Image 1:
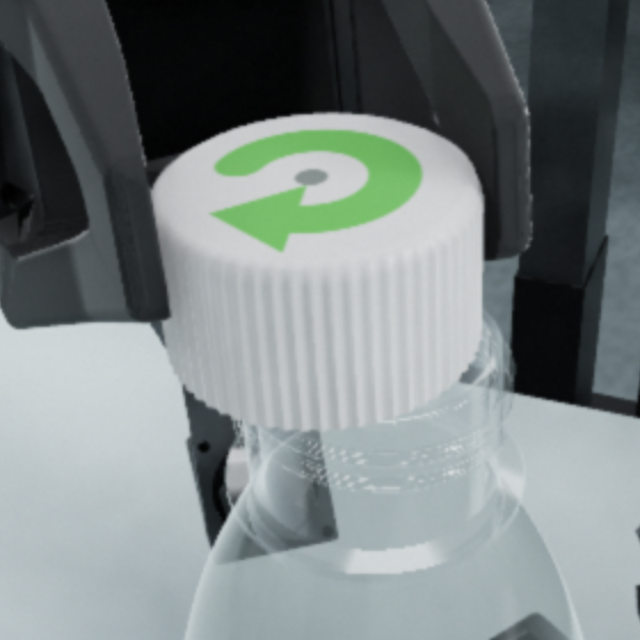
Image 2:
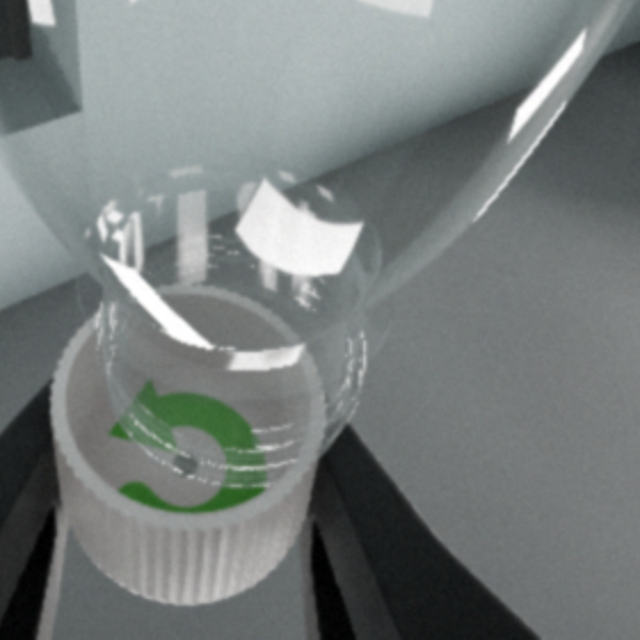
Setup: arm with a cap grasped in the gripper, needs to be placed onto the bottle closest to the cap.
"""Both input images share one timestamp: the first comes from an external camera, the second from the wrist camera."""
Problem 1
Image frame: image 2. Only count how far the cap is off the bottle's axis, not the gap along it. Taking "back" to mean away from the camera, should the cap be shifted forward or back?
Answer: back
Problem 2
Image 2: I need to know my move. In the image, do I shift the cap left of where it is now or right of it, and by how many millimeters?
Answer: Right of it, 5 mm
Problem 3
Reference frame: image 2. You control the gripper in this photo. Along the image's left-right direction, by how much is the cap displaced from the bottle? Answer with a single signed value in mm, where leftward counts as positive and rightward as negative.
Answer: +5 mm
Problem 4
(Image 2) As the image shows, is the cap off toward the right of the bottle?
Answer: No
